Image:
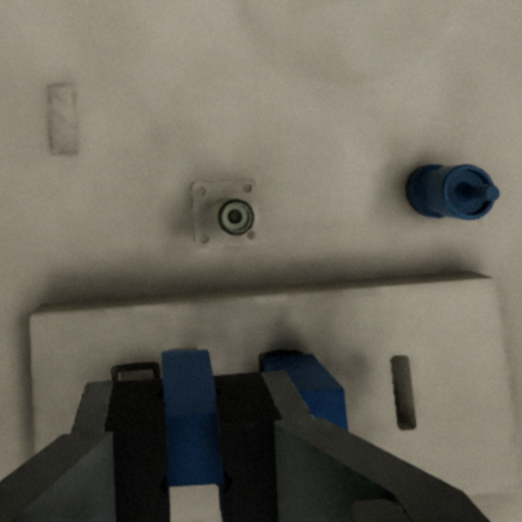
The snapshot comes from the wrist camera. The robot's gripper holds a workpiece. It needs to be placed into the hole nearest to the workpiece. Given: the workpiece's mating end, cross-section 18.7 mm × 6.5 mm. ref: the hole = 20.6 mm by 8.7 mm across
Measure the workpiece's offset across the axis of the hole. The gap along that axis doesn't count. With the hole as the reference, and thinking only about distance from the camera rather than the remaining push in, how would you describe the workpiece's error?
Closer to the camera than the target
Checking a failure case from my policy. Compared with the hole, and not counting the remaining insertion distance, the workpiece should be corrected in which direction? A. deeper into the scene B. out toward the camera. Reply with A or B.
A
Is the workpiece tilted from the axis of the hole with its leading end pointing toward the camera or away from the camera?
away
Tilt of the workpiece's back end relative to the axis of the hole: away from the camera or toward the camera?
toward
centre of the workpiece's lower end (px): (184, 394)
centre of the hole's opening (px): (137, 415)
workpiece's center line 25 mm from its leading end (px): (193, 444)
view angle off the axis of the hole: 27 degrees
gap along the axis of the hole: 10 mm
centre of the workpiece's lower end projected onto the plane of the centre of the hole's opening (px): (182, 374)
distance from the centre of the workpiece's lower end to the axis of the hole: 14 mm
